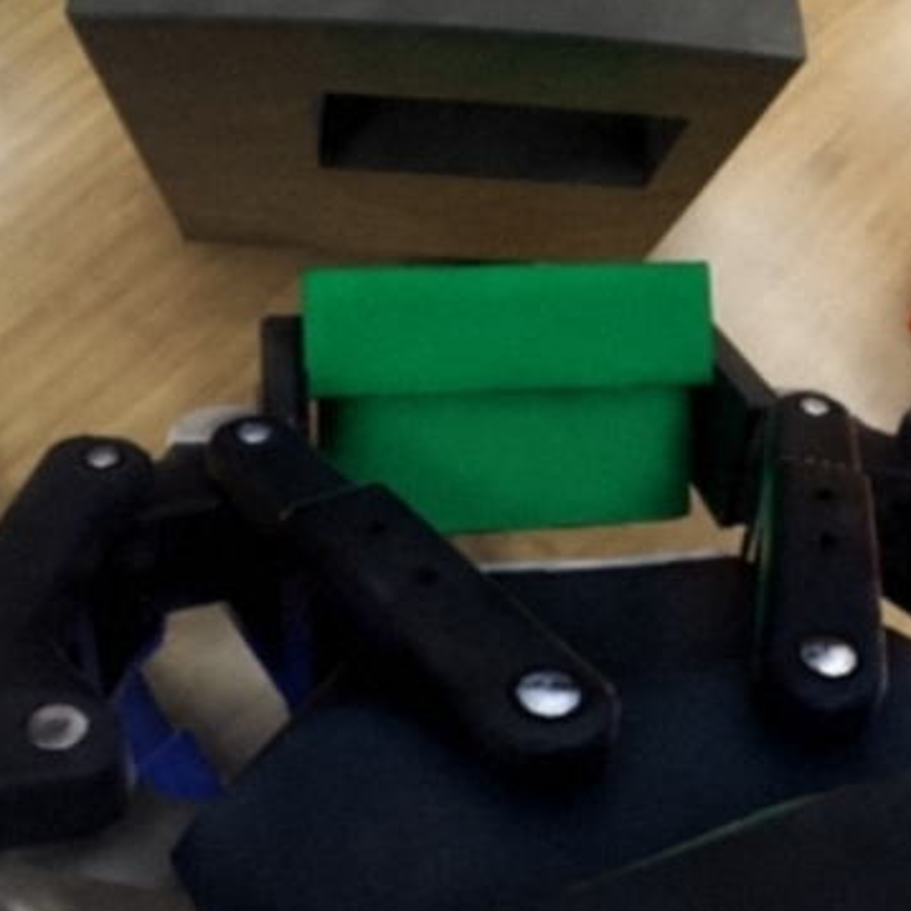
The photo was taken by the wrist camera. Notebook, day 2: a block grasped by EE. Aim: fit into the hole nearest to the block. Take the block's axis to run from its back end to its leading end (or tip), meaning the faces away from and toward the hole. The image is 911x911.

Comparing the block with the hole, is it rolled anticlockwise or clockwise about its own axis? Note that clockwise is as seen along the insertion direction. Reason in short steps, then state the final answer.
Across its leading end, its midline runs from (303, 282) to (676, 274)
Matched to the hole, that would run from (304, 283) to (679, 273)
So it's rolled about 3° clockwise
=> Clockwise

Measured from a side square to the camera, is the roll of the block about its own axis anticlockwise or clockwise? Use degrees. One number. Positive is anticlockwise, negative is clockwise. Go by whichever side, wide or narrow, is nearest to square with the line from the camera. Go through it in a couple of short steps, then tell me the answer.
Across its leading end, its midline runs from (303, 282) to (676, 274)
Square to the camera, that would run from (307, 286) to (685, 270)
So it's rolled about 10° clockwise
=> -10

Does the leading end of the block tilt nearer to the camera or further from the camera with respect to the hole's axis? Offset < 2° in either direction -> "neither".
Nearer

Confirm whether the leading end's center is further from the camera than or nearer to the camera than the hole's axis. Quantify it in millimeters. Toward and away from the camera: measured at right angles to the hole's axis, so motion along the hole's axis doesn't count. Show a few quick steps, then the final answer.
Leading end at (496, 278), hole at (493, 143)
Gap along the axis ≈ 26.5 mm
Pushed straight in, it lands at (499, 131)
Its miss has a component of 12.7 px nearer to the camera
Scale that way ≈ 2.42 px/mm
Offset = 12.7 / 2.42 = 5.2 mm
=> Nearer, 5.2 mm

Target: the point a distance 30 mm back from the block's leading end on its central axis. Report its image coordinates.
(502, 462)

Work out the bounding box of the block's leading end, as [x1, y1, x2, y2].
[302, 261, 711, 293]

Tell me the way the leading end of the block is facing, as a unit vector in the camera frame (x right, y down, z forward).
[-0.02, -0.99, 0.13]

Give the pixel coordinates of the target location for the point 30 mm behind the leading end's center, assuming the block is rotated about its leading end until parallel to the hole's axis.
(489, 461)
